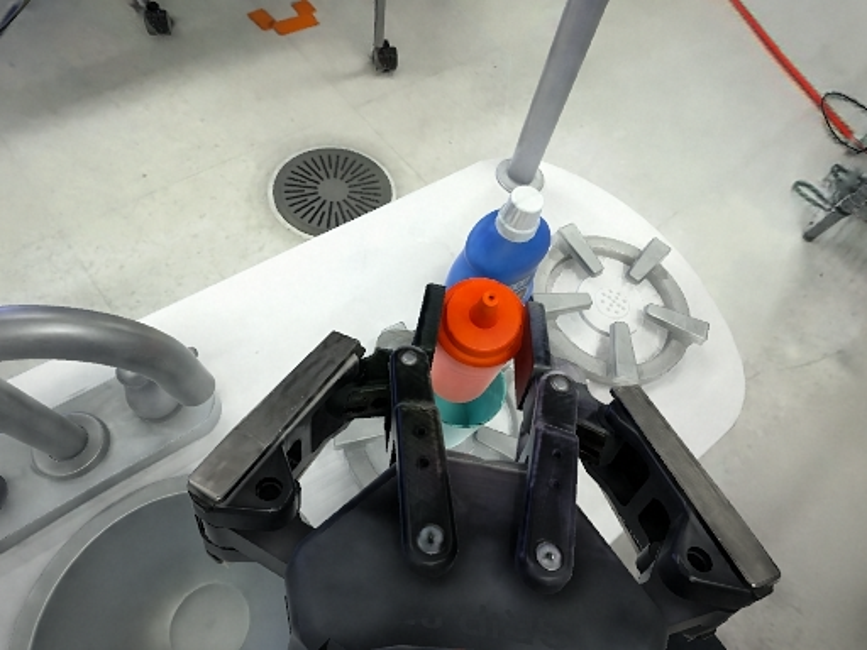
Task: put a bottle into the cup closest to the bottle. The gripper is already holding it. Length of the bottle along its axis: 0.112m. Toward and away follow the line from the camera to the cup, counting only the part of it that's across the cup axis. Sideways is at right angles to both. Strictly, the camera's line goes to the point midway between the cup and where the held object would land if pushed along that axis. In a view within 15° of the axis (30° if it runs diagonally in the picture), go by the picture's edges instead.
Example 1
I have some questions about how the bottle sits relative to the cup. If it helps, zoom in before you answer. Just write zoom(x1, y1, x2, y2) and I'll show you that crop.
zoom(310, 130, 660, 480)
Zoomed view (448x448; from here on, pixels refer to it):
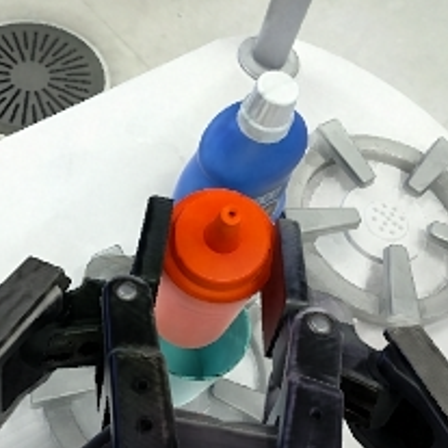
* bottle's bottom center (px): (189, 306)
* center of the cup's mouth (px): (194, 324)
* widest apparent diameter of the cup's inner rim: 110 px
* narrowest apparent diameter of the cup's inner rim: 100 px
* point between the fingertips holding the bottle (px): (217, 230)
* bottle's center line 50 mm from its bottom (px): (204, 275)
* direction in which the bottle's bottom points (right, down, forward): [-0.05, 0.30, 0.95]
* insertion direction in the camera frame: [-0.14, 0.46, 0.88]
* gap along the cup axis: 7.3 mm
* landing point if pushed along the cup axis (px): (186, 313)
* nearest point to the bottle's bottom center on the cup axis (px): (198, 317)

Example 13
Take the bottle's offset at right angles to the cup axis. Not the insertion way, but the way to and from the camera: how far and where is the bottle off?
2.7 mm too far from the camera

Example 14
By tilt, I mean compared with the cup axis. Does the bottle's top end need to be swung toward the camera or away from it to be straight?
The top end needs to be swung away from the camera.

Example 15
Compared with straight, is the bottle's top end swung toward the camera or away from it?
The top end is swung toward the camera.
